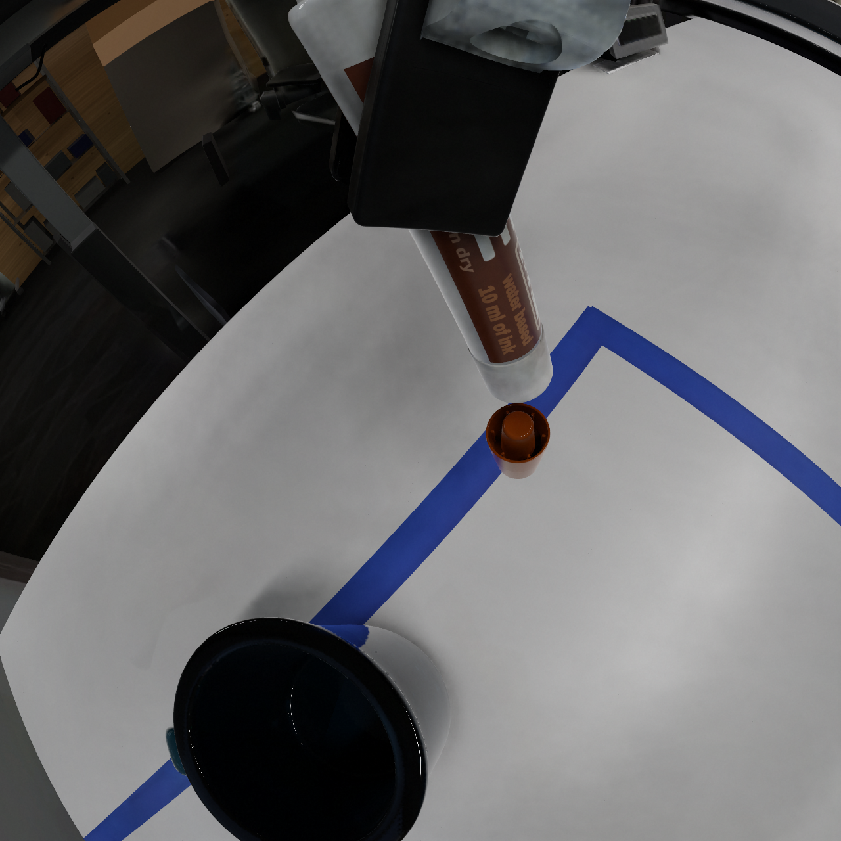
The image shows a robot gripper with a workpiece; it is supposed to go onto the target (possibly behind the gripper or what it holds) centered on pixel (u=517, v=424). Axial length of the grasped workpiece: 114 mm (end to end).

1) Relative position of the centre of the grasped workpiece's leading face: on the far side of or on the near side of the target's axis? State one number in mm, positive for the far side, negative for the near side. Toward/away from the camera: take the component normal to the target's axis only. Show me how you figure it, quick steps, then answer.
Lower end at (518, 373), target at (517, 424)
Gap along the axis ≈ 13.2 mm
Pushed straight on, it lands at (518, 397)
Its miss has a component of 26.5 px to the far side
Scale that way ≈ 3.24 px/mm
Offset = 26.5 / 3.24 = 8.2 mm
Final answer: 8.2
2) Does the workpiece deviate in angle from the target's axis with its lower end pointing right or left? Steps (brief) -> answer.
Lower end at (518, 373)
50 mm back along its center line: (456, 212)
If it were straight, that would be at (511, 217)
The difference has a component of 55.4 px left
At about 6.03 px/mm, that's 55.4 / 6.03 = 9.2 mm
Its top leans asin(9.2 / 50) = 11° that way, so its lower end points right
Final answer: right
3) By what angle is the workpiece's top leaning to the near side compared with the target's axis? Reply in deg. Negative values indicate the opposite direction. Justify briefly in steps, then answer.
If it were straight, the workpiece would be seen about 31° from end-on
It's seen about 36° from end-on
Its top leans 36 - 31 = 5° to the far side, so its lower end points to the near side
Final answer: -5
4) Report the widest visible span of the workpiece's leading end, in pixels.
69 px
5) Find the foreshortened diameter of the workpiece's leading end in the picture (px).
56 px
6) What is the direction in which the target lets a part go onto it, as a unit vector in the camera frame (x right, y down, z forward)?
[0.21, 0.41, 0.89]
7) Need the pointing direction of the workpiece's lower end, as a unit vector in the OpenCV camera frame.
[0.38, 0.47, 0.80]
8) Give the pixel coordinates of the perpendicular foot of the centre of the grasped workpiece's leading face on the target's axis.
(517, 402)
